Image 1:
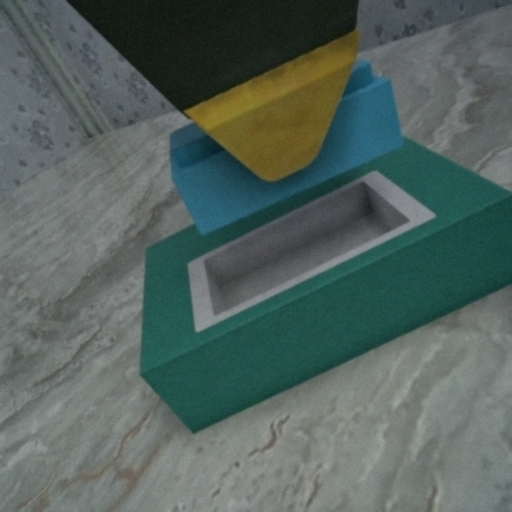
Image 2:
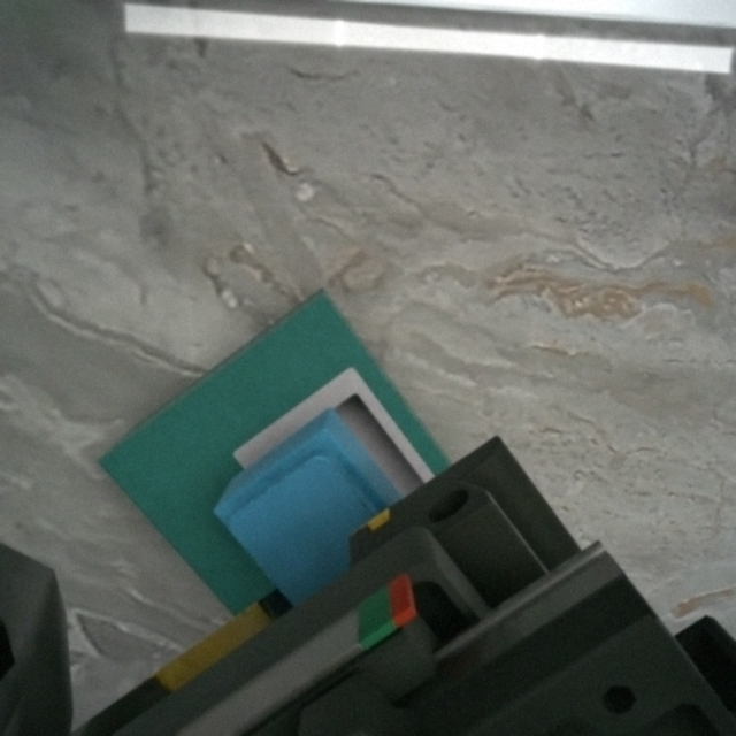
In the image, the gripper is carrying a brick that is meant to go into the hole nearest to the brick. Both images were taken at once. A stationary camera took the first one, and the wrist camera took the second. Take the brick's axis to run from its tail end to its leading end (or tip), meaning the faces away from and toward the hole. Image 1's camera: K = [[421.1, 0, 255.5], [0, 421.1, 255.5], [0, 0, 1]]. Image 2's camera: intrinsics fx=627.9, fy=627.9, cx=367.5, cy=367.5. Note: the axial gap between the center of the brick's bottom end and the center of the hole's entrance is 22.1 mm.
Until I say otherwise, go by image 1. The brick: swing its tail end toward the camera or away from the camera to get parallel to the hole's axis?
Toward
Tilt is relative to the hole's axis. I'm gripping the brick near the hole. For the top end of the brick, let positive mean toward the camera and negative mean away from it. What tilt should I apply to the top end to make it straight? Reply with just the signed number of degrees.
4
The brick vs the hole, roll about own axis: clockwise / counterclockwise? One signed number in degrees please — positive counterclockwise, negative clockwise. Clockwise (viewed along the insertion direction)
1
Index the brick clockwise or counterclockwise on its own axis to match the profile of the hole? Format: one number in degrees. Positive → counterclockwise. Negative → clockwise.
-1
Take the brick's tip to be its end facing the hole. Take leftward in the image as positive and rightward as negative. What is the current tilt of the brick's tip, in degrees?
3°
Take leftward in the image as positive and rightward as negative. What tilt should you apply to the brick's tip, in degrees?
-3°
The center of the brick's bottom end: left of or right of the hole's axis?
Right
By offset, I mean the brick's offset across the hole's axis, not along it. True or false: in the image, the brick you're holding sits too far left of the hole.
False
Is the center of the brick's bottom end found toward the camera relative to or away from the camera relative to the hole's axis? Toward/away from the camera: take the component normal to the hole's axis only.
Away
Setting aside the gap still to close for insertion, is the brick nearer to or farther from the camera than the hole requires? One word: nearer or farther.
farther
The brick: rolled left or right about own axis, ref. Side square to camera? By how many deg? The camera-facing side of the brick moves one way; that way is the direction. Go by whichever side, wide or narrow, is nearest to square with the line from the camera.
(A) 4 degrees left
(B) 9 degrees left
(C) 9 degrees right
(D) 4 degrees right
C
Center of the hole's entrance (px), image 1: (295, 242)
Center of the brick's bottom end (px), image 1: (288, 175)
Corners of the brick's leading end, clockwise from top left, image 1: (194, 200), (359, 125), (405, 145), (201, 236)
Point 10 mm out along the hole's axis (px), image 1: (284, 219)
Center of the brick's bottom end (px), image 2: (358, 539)
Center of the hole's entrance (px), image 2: (375, 516)
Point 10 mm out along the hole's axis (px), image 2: (378, 531)
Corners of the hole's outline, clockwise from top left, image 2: (256, 464), (356, 391), (487, 565), (393, 631)
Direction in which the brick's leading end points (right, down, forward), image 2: [0.00, -0.18, 0.98]
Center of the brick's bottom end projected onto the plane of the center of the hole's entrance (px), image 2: (353, 504)
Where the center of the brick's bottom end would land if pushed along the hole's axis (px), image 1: (311, 229)
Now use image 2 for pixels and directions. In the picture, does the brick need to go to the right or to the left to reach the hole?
It needs to go to the right.
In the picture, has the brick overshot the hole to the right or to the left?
It has overshot to the left.
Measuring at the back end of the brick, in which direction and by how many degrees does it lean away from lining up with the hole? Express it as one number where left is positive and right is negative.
+4°
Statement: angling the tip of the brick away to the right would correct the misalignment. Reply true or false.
false
